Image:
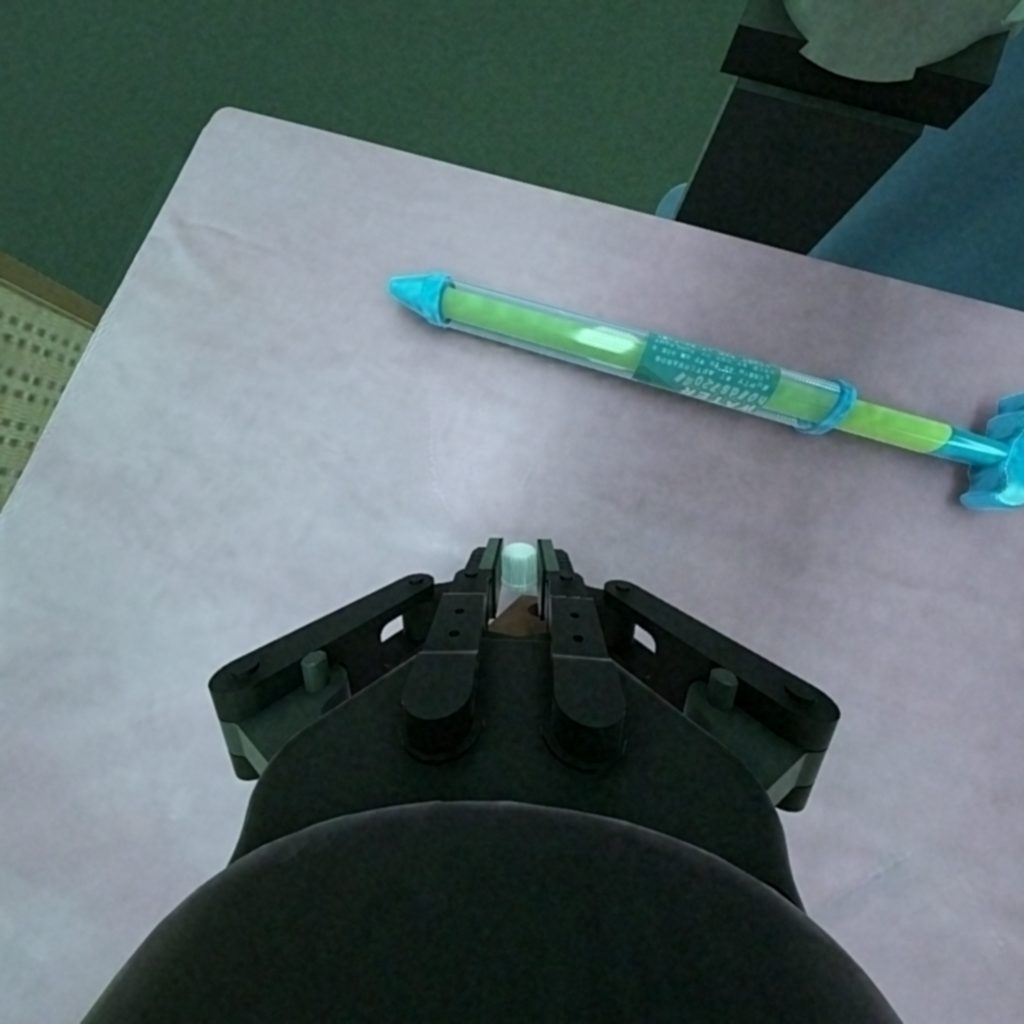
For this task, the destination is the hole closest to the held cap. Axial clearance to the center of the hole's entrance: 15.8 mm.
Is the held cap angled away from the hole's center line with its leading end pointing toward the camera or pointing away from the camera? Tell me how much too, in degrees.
away, 15 degrees

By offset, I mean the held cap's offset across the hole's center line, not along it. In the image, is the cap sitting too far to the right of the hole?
No

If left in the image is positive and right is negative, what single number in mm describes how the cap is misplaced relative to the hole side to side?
+12.2 mm

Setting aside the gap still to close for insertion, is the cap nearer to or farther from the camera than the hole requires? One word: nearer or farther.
nearer

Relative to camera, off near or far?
Near

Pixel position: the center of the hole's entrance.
[546, 609]

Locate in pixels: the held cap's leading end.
[519, 581]

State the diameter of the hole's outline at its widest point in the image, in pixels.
38 px

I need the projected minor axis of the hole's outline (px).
16 px

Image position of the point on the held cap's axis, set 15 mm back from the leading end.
[518, 553]

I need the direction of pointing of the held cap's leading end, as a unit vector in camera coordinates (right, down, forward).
[0.03, 0.93, 0.36]

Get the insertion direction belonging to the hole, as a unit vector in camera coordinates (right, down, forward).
[0.05, 0.99, 0.11]

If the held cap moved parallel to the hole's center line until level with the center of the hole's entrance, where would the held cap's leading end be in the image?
[521, 612]

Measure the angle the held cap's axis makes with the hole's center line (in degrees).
15 degrees
